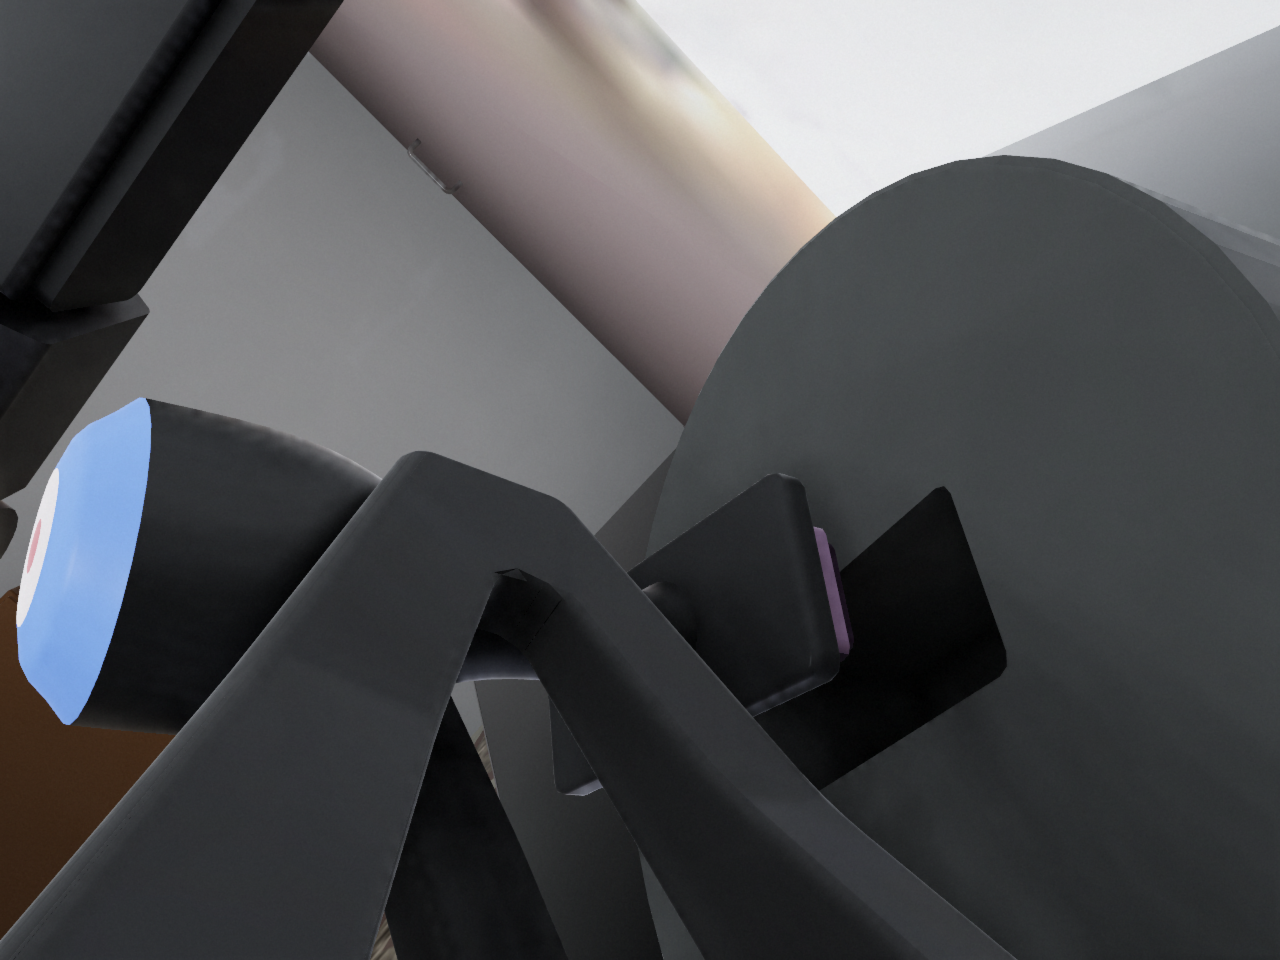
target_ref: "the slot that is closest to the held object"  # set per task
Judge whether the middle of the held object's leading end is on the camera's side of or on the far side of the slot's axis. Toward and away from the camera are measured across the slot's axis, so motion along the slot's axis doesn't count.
Far side
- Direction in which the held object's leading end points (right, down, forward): [0.81, 0.21, 0.55]
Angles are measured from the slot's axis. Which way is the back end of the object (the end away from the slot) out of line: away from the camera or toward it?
Toward it
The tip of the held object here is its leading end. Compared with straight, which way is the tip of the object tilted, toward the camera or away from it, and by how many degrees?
Away from the camera, 8.9°
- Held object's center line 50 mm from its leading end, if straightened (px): (173, 606)
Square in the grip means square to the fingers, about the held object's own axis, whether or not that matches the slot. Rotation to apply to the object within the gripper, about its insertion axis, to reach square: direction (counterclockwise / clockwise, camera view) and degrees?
counterclockwise, 20.1°
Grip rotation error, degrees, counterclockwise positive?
-20.1°
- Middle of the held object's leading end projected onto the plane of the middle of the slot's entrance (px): (832, 666)
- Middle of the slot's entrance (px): (848, 665)
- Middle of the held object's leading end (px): (725, 656)
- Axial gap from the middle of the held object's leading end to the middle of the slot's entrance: 13 mm
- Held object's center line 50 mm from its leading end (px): (195, 571)
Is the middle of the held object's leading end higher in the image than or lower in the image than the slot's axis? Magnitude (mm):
0 mm
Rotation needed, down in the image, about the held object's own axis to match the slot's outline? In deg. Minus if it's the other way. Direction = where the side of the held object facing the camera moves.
-4.8
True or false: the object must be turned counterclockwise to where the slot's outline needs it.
True
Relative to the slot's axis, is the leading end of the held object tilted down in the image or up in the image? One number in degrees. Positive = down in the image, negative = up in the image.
3.0
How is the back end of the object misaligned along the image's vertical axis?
Tilted up
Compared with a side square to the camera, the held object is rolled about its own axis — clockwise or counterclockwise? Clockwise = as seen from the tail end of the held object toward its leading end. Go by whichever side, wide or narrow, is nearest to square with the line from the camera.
Counterclockwise
